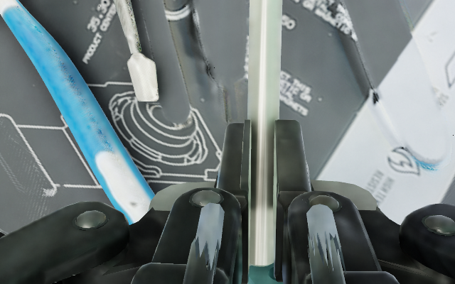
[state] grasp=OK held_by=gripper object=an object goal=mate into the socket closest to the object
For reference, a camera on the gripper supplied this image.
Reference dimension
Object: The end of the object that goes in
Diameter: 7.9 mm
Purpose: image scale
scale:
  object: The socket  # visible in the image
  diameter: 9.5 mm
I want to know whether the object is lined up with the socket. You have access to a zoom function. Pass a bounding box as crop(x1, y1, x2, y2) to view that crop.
crop(170, 104, 350, 284)
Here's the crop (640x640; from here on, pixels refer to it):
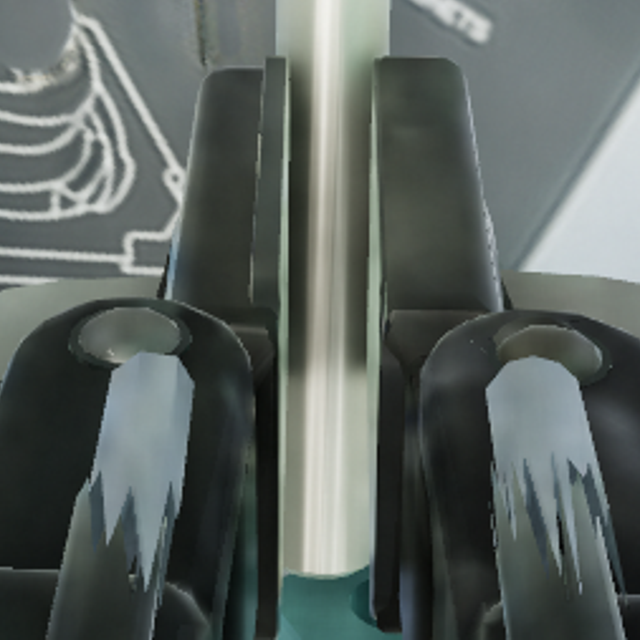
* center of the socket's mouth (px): (413, 603)
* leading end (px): (320, 562)
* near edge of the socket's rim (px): (413, 635)
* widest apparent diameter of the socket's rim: 128 px
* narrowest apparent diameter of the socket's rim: 62 px
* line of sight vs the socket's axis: 62°
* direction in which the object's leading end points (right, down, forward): [-0.01, 0.99, 0.15]
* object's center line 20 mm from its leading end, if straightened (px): (325, 305)
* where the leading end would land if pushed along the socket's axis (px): (319, 611)

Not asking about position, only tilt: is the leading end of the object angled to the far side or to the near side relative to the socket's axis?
near side

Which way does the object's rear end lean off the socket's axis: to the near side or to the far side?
far side

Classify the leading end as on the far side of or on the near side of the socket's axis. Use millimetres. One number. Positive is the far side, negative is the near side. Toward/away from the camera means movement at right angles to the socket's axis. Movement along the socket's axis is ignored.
-1.9

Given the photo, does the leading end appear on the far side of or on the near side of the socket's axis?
near side
